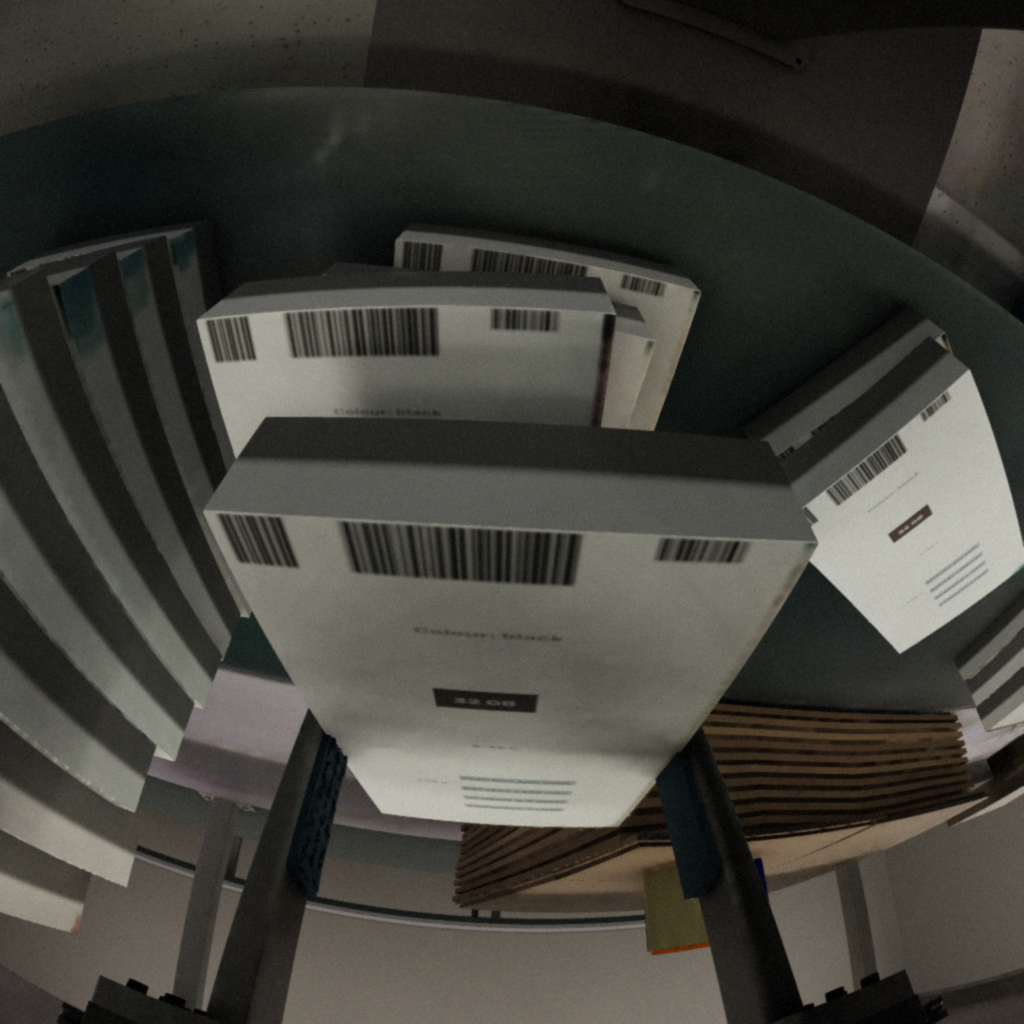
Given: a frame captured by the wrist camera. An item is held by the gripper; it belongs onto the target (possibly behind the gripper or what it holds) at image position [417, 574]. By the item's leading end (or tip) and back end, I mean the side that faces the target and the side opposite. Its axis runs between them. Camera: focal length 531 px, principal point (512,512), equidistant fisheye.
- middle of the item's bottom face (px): (506,669)
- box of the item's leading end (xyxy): [264, 416, 769, 769]
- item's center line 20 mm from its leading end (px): (501,738)
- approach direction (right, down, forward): [0.02, -0.67, 0.74]
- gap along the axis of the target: 2.28 cm
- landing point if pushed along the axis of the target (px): (508,602)
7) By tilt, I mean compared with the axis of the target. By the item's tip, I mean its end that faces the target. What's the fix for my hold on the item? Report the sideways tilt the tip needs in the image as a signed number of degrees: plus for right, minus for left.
-2°
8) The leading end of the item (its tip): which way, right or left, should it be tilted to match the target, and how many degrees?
Left, 2°
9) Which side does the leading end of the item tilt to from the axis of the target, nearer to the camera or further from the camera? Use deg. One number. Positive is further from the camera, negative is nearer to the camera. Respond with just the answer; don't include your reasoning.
-1
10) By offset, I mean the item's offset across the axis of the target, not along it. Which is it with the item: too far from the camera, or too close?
Too far from the camera, 8.1 mm.
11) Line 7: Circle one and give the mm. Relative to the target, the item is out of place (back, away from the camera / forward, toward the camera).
Back, away from the camera, 8.1 mm
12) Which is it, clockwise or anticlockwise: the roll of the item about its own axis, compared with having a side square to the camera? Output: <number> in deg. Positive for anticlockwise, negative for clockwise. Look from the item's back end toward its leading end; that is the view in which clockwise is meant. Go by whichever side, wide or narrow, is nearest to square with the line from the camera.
1
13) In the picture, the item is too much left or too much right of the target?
Too much right
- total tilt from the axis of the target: 2 degrees
